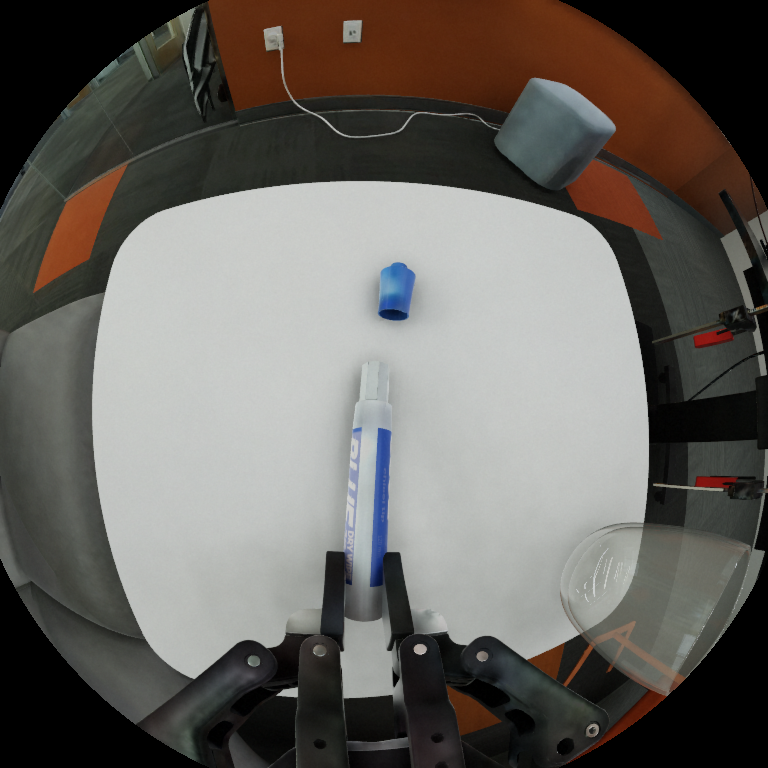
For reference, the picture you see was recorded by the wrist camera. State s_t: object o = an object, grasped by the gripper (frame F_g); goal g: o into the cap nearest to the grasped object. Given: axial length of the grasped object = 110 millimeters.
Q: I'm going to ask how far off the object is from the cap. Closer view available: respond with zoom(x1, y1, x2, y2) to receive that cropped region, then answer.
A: zoom(270, 290, 470, 490)
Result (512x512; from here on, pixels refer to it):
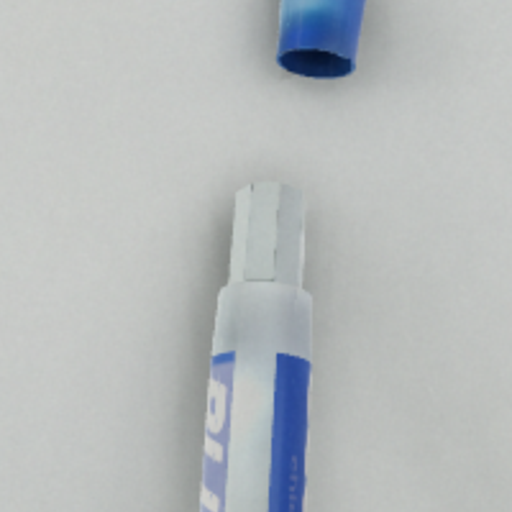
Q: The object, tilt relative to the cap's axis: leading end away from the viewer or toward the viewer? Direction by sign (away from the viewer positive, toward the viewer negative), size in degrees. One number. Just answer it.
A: +14
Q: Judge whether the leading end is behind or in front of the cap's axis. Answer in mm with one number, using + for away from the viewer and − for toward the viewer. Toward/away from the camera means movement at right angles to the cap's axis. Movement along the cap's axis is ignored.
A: -3.3
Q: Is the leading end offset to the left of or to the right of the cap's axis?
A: left
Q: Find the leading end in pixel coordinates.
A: (271, 197)
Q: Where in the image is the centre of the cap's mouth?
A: (315, 63)
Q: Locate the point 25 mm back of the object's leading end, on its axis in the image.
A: (263, 330)
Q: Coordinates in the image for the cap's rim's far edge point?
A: (313, 76)
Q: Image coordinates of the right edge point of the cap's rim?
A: (351, 68)
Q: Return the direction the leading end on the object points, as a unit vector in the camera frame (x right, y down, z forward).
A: [0.05, -0.92, 0.38]
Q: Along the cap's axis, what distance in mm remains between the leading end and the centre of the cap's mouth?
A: 28.4 mm
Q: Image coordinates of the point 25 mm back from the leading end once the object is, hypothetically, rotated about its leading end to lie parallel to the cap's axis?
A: (254, 334)
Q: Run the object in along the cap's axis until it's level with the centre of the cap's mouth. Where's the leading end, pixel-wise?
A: (290, 54)
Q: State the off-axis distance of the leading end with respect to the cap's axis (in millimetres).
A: 6.1
